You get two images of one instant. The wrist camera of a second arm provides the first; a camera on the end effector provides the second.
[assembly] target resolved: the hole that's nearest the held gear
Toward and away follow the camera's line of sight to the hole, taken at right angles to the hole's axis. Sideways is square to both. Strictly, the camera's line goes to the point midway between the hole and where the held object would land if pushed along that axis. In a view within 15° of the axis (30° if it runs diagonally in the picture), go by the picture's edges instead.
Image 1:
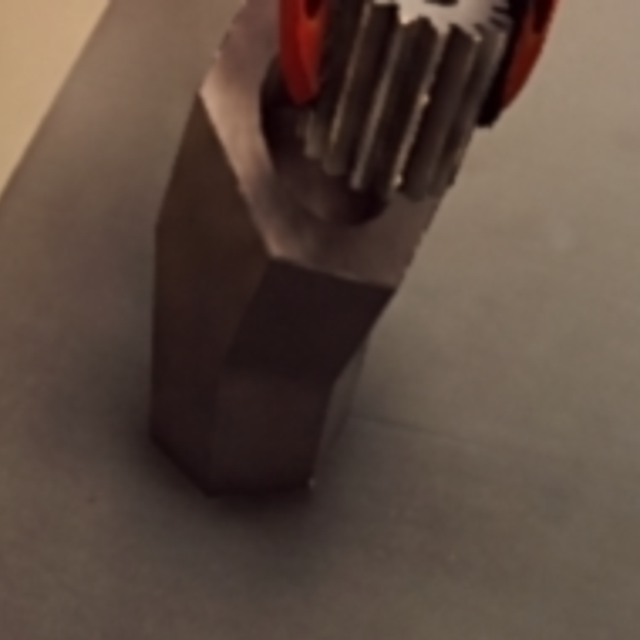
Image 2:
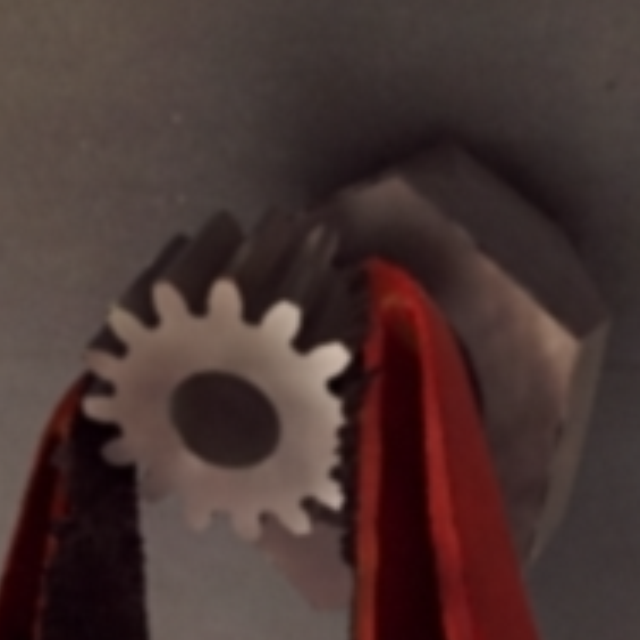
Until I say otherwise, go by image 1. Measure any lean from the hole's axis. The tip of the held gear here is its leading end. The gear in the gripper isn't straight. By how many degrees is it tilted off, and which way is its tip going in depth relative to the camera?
19°, tip toward the camera

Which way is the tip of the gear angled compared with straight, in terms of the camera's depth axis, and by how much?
Toward the camera, 19°

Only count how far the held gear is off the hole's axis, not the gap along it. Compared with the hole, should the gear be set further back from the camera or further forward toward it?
Further back

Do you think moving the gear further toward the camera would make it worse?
Yes

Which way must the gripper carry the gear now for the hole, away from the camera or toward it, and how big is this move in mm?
Away from the camera, 12 mm.

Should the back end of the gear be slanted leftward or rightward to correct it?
It should be slanted rightward.

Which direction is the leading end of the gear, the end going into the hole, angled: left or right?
right

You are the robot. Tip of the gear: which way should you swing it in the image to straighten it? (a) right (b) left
b

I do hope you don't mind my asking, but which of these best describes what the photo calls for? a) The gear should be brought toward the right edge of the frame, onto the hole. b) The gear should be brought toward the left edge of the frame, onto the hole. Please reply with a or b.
b

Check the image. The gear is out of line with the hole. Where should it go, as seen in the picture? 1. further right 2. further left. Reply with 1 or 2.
2

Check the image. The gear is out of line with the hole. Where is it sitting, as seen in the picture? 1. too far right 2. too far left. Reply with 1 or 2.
1
